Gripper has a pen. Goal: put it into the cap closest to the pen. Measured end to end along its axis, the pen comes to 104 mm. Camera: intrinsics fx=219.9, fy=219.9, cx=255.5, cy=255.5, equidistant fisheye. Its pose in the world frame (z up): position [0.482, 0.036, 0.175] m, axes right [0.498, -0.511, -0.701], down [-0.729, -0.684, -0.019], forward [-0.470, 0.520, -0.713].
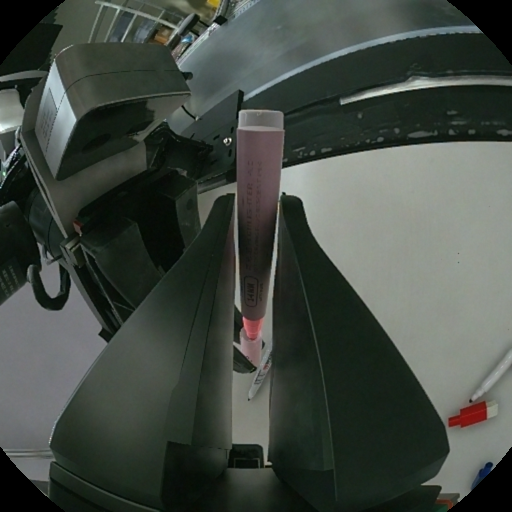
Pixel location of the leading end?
(252, 339)
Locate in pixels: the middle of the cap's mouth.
(251, 333)
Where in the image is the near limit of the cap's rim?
(251, 341)
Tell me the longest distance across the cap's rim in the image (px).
19 px
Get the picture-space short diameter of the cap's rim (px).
16 px
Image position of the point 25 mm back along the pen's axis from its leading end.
(253, 313)
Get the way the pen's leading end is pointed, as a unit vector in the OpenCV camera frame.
[-0.03, 0.77, 0.64]
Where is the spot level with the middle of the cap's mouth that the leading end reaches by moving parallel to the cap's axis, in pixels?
(252, 342)
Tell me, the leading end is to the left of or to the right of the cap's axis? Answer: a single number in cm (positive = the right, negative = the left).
+0.05
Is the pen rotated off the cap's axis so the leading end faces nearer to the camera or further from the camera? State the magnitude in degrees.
nearer, 1°
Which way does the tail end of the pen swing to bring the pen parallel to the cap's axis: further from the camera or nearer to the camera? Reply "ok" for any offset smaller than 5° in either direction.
ok
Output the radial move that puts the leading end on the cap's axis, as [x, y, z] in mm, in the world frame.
[0.5, 5.0, -2.7]
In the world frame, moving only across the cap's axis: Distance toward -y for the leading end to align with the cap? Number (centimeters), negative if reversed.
-0.50
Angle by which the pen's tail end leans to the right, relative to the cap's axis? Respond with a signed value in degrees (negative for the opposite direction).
0
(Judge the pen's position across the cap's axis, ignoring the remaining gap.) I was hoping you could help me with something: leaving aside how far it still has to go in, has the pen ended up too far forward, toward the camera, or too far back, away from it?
forward
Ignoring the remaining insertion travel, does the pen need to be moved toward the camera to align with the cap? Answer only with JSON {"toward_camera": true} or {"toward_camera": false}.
{"toward_camera": false}
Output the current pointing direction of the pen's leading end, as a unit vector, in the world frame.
[-0.88, -0.18, -0.45]
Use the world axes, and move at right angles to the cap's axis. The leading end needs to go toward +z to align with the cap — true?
no
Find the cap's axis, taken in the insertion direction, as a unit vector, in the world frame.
[-0.87, -0.16, -0.46]
